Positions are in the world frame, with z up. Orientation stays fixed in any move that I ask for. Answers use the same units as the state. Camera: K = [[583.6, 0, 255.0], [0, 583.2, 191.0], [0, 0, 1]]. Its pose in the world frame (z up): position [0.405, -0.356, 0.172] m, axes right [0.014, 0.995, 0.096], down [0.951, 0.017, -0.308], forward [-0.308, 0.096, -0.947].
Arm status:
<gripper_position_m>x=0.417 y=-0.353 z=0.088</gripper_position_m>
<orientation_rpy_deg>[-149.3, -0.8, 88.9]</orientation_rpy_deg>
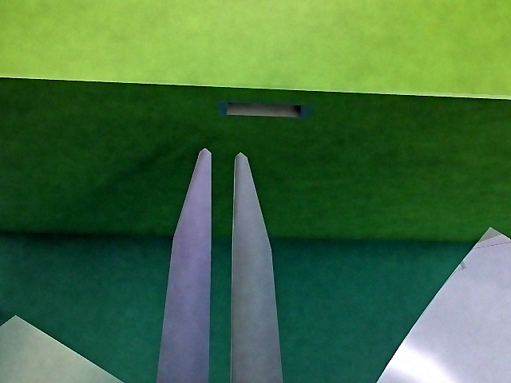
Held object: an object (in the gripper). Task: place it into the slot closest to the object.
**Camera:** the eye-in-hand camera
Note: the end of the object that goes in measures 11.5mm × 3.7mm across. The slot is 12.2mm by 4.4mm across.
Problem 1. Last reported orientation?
[-149.3, -0.8, 88.9]
